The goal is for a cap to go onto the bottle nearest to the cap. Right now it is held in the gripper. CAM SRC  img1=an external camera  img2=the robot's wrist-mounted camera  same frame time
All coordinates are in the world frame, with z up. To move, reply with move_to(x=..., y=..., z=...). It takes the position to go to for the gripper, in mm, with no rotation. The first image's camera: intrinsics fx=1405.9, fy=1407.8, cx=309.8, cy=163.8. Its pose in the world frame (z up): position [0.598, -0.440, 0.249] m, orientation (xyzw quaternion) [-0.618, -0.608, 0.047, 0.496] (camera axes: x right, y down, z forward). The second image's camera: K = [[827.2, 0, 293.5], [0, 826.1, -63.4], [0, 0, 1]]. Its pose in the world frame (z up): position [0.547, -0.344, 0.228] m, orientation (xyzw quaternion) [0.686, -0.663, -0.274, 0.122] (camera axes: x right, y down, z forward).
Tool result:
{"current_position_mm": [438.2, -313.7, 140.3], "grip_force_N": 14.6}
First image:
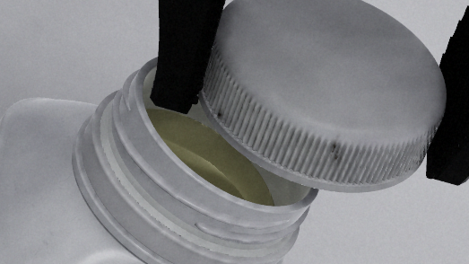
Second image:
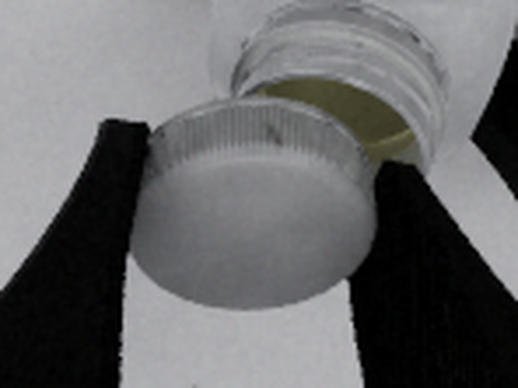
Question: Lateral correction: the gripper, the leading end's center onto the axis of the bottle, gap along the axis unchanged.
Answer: move_to(x=438.7, y=-324.6, z=140.3)
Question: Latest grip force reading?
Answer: 14.6 N
